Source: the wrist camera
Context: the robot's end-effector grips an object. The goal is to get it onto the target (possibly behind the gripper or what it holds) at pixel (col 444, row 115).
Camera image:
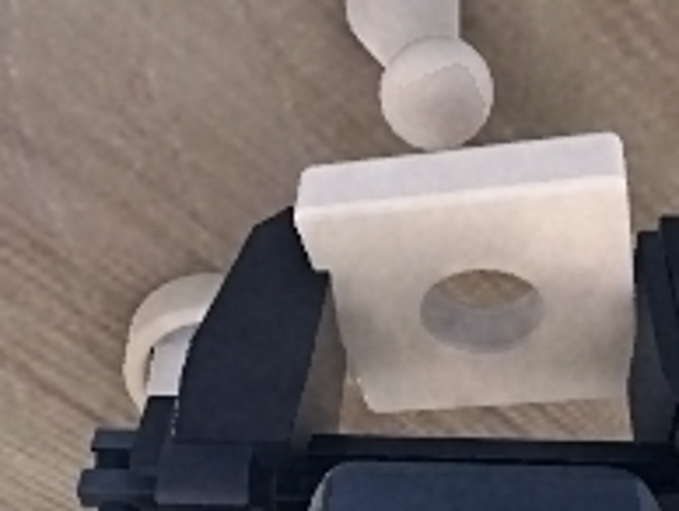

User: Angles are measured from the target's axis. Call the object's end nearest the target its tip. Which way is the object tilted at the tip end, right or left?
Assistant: Right
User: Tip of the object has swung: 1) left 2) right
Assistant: 2
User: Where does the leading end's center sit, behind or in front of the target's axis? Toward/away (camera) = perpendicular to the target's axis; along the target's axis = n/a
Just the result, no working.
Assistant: Behind
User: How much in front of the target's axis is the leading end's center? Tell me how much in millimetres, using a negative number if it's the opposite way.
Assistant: -9.3
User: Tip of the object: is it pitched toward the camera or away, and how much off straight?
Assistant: Toward, 11°
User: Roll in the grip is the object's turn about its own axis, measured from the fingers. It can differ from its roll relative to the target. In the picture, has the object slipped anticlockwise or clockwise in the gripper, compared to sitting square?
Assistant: anticlockwise
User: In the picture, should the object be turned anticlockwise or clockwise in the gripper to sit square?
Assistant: clockwise
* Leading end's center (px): (480, 262)
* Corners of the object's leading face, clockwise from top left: (299, 163), (620, 123), (636, 346), (374, 368)
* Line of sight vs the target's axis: 25°
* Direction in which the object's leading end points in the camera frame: [0.07, -0.74, 0.66]
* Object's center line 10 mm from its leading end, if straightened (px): (493, 299)
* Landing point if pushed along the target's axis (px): (448, 165)
